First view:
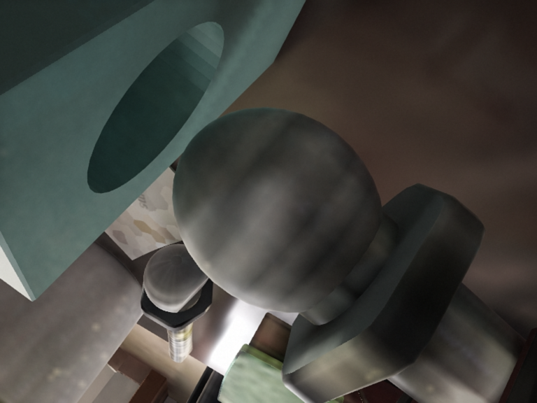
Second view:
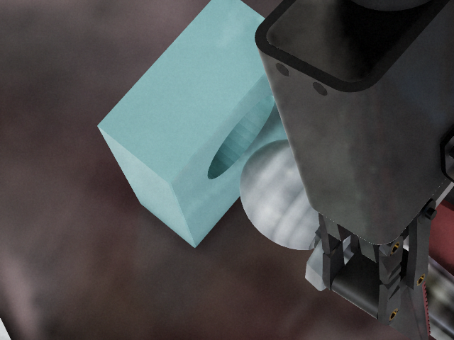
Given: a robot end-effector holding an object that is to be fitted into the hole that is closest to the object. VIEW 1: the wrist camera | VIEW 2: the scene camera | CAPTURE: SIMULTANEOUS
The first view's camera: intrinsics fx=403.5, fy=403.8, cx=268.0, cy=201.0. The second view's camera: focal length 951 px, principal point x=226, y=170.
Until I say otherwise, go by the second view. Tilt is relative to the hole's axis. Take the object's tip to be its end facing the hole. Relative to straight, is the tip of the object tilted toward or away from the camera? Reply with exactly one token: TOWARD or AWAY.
AWAY
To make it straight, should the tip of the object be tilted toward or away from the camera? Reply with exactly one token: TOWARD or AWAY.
TOWARD
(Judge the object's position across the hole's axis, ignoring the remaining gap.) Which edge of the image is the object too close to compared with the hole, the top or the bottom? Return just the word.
bottom
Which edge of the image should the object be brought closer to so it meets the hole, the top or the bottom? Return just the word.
top
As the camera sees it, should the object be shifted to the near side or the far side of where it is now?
the near side
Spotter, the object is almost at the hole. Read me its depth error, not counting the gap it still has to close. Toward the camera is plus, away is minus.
-1 mm
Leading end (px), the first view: x=194, y=141
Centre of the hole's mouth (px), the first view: x=161, y=112
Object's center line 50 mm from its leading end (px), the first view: x=328, y=251
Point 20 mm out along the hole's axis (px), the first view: x=220, y=157
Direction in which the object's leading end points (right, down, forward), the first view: [-0.77, -0.64, -0.03]
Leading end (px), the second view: x=251, y=158
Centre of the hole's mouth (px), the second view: x=241, y=137
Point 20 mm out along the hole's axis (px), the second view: x=270, y=160
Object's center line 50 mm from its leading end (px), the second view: x=325, y=217
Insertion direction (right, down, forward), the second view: [-0.77, -0.61, 0.21]
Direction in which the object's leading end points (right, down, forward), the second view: [-0.76, -0.61, 0.25]
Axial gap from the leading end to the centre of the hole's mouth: 10 mm
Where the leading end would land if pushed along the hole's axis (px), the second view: x=235, y=146
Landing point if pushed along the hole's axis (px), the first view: x=164, y=118
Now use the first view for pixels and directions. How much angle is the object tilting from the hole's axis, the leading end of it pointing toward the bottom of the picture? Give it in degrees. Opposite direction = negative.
-2.0
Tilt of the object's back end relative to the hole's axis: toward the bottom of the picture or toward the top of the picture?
Down
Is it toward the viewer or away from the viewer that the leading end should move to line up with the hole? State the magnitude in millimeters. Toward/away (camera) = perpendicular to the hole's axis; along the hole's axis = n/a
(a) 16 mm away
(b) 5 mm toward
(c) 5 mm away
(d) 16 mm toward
b
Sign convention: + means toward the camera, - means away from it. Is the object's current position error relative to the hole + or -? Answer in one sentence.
The error is -.
